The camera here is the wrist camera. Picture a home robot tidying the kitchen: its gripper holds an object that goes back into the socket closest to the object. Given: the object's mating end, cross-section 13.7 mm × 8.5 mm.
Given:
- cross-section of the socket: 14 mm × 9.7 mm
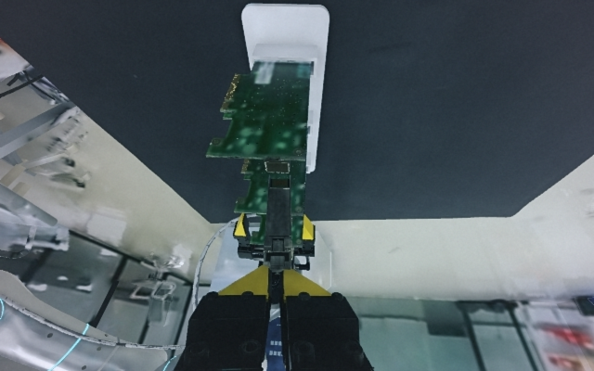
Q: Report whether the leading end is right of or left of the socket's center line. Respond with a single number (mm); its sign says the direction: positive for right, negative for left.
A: 2.7
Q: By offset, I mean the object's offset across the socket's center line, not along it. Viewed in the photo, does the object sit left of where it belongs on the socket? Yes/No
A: No
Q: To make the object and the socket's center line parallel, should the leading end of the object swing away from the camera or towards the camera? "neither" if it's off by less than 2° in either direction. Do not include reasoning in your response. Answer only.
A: neither
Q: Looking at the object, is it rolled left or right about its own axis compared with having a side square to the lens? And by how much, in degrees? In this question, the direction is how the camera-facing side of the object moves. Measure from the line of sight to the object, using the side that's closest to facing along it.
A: 2° left
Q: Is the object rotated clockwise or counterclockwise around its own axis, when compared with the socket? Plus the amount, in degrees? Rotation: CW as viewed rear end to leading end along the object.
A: 3° clockwise
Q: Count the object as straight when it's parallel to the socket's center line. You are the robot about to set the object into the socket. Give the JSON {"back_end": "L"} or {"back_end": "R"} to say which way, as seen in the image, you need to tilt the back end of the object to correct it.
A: {"back_end": "L"}
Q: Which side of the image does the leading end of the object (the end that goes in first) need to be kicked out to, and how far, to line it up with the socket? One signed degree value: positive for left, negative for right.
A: -5°
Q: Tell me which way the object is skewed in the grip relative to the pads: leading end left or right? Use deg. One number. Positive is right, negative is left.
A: -1
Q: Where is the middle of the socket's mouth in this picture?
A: [277, 167]
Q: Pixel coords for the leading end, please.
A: [280, 177]
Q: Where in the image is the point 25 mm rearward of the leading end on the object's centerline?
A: [279, 214]
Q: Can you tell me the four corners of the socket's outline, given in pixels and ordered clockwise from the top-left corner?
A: [265, 162], [287, 163], [288, 172], [267, 171]
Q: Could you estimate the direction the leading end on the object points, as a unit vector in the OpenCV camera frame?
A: [-0.02, -0.83, 0.56]
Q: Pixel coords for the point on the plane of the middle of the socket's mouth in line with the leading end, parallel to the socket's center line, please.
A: [281, 168]
